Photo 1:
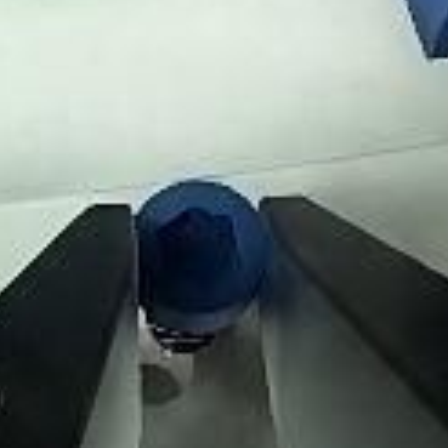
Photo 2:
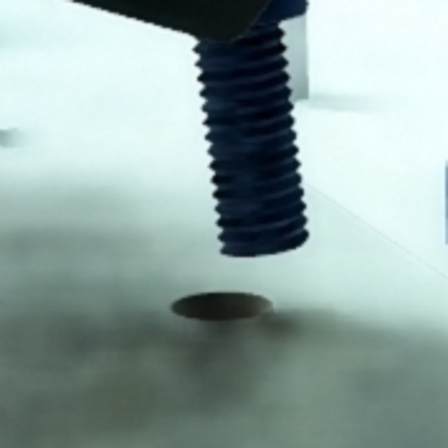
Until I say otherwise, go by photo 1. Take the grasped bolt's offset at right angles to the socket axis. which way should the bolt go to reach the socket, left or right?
left
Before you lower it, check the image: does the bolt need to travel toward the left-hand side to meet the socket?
Yes
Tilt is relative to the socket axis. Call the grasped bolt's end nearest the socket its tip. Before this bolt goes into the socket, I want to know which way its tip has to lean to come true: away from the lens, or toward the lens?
Toward the lens
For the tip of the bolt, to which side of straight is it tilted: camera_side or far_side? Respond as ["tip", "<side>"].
["tip", "far_side"]
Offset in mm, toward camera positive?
-4 mm
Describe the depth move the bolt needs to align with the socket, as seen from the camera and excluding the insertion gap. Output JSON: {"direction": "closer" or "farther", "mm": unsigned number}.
{"direction": "closer", "mm": 4}
